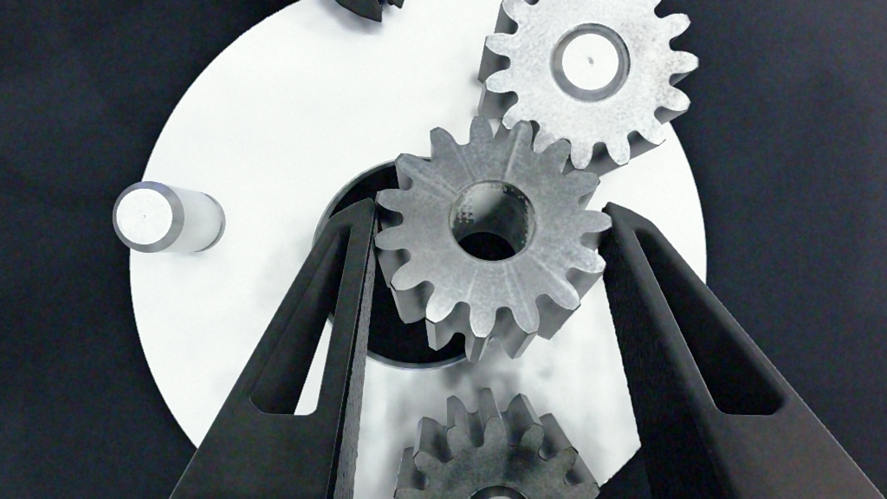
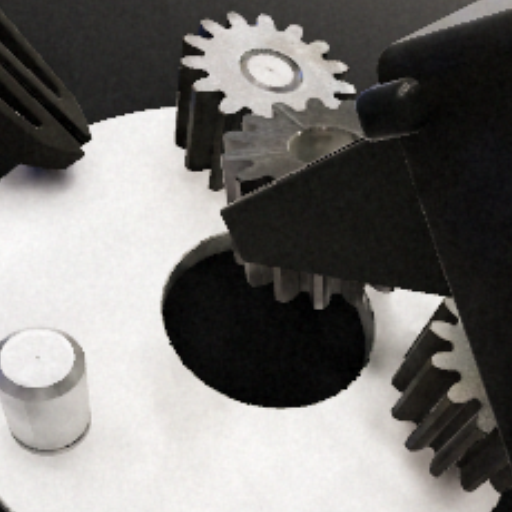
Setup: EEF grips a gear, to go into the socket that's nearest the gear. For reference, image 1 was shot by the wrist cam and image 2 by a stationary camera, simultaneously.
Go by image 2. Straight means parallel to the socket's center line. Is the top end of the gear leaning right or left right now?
Left

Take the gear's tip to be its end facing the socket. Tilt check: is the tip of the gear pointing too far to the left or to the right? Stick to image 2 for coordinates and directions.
right

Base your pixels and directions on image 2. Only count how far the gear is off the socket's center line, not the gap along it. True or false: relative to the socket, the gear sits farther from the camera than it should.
True

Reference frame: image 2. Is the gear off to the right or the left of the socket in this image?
The right

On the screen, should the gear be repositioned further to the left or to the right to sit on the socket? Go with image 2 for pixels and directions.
It should be repositioned further to the left.

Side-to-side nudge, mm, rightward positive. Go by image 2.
-7 mm

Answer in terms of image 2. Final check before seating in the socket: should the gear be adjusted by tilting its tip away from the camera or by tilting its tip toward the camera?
It should be adjusted by tilting its tip 8.9° away from the camera.

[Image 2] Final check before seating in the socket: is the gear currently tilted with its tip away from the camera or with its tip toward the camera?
It is tilted with its tip 8.9° toward the camera.

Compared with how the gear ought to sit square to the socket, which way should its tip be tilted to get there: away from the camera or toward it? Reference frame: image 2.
Away from the camera
